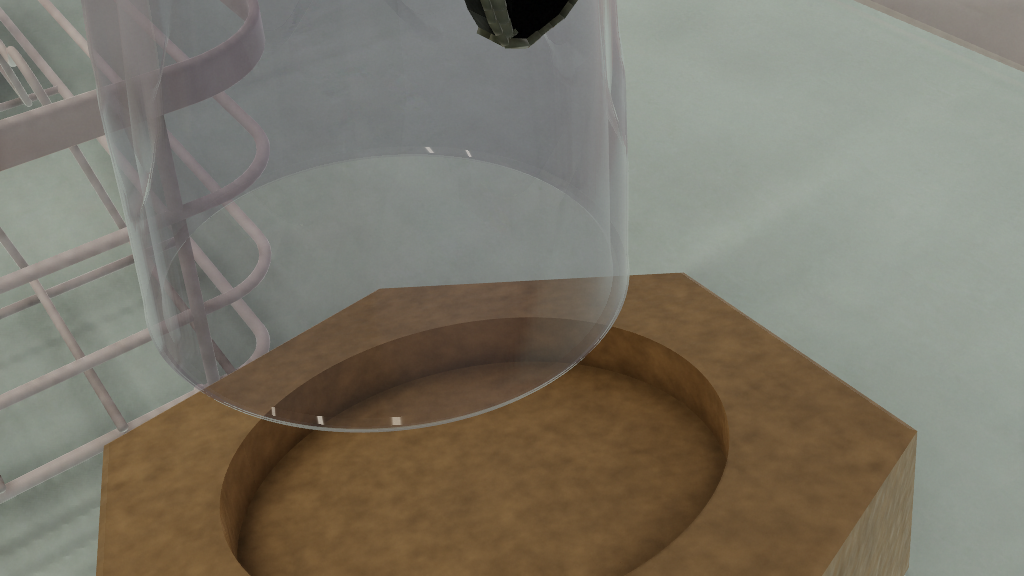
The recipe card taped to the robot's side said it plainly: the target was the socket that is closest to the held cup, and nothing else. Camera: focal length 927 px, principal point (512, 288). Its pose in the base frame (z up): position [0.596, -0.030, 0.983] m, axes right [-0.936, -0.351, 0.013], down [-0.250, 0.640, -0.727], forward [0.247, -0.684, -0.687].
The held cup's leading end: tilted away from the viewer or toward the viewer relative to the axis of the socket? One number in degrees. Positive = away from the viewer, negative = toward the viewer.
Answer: 12
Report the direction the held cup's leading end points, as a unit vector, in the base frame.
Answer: [-0.06, 0.10, -0.99]
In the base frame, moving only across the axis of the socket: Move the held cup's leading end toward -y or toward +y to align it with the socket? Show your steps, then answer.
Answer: Move to the right ≈ 7.9 mm, along [-0.84, -0.53, 0.09]
Move away from the viewer ≈ -15.7 mm, along [0.48, -0.81, -0.33]
y: 7.9 × -0.53 + -15.7 × -0.81 = 8.5 mm
So: +y
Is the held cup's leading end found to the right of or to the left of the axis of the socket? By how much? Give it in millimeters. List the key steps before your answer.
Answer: Leading end at (392, 268), socket at (472, 436)
Gap along the axis ≈ 26.8 mm
Pushed straight in, it lands at (420, 398)
Its miss has a component of 44.5 px to the left
Scale that way ≈ 5.63 px/mm
Offset = 44.5 / 5.63 = 7.9 mm
So: 7.9 mm left
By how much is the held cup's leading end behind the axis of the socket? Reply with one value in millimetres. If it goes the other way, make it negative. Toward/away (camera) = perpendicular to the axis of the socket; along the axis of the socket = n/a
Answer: 15.7
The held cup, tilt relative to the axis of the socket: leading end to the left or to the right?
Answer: Left
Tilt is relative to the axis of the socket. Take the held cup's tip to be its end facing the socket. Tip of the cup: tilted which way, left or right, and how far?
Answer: 5° to the left
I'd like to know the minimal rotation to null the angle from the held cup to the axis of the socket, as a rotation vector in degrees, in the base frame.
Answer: [8, 11, 1]
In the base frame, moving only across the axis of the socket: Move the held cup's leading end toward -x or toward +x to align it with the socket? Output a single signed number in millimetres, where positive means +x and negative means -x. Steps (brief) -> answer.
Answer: Move to the right ≈ 7.9 mm, along [-0.84, -0.53, 0.09]
Move away from the viewer ≈ -15.7 mm, along [0.48, -0.81, -0.33]
x: 7.9 × -0.84 + -15.7 × 0.48 = -14.2 mm
So: -14.2
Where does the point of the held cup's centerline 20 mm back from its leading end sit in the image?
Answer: (382, 166)
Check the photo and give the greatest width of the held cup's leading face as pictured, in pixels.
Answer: 481
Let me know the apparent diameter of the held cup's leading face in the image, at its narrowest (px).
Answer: 279
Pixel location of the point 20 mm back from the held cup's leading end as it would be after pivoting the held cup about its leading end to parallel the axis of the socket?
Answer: (369, 158)
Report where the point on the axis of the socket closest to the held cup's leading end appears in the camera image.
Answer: (446, 296)
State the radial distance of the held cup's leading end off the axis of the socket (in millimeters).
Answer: 17.6
